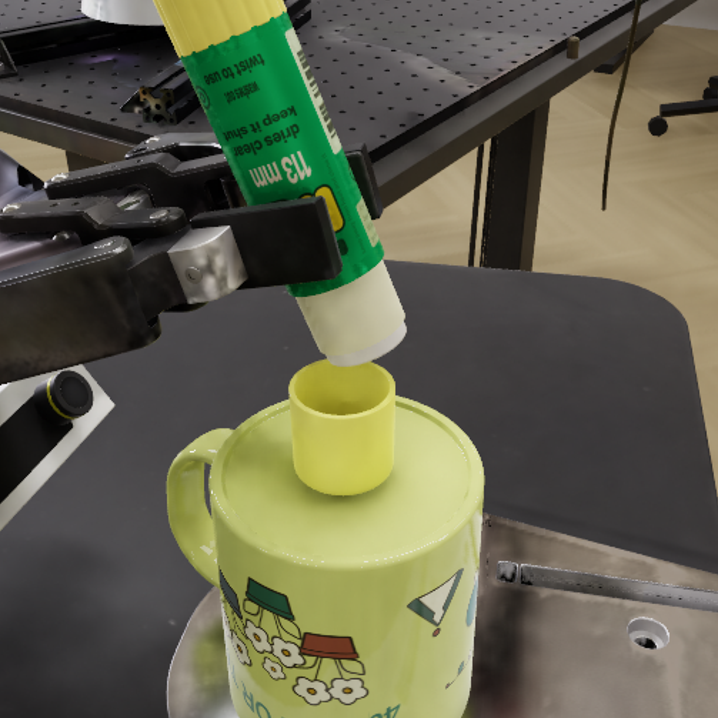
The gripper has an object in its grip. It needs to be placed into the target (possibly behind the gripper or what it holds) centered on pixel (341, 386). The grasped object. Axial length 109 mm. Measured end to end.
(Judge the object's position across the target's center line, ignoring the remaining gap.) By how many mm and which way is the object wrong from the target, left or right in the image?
7.7 mm right
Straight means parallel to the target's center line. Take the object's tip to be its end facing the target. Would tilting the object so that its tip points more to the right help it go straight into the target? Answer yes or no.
no
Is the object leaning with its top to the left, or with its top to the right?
Top to the left
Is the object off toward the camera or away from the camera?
away from the camera
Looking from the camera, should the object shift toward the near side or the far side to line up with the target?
Near side
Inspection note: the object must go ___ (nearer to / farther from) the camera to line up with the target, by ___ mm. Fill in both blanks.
Nearer to, 9.6 mm
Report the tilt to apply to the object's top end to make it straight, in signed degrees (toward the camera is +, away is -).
+9°
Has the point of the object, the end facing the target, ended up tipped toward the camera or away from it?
Toward the camera
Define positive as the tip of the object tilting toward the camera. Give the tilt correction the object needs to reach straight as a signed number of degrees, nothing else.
-9
